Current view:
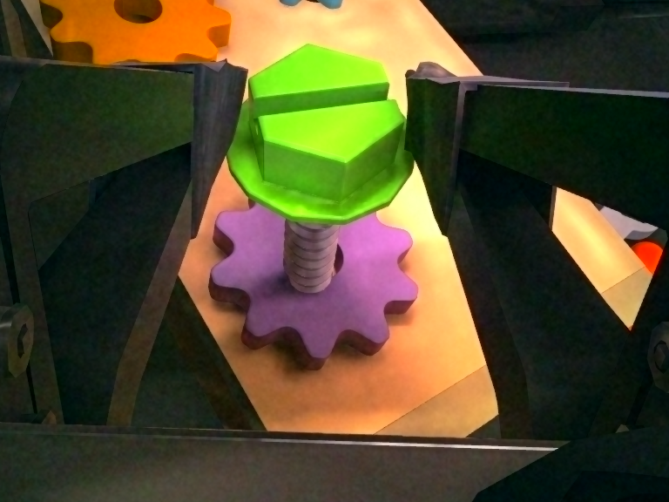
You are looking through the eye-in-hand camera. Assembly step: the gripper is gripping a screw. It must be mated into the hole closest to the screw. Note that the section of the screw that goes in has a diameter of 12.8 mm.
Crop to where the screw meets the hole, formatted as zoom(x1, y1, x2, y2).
zoom(200, 130, 420, 350)
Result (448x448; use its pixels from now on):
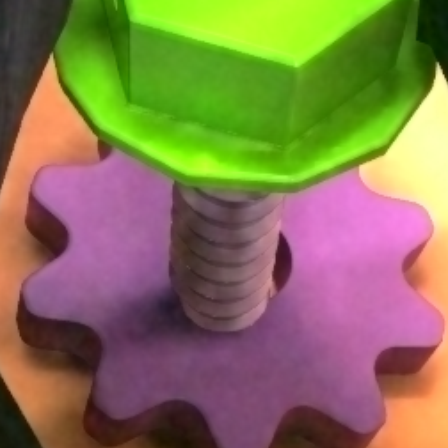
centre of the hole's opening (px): (239, 255)
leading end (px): (222, 292)
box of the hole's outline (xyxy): [186, 209, 291, 303]
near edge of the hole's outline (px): (220, 298)
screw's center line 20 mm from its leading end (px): (233, 200)
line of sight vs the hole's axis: 32°
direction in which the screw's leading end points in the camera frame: [-0.09, 0.52, 0.85]
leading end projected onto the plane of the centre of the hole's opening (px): (219, 301)
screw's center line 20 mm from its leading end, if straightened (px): (259, 205)
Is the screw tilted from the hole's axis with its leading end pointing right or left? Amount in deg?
8° right
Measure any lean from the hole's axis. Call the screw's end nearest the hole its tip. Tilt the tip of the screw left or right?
Left
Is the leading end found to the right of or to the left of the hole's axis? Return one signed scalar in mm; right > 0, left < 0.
0.0
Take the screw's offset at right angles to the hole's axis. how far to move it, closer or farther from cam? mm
farther, 7.2 mm
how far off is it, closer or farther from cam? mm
closer, 7.2 mm
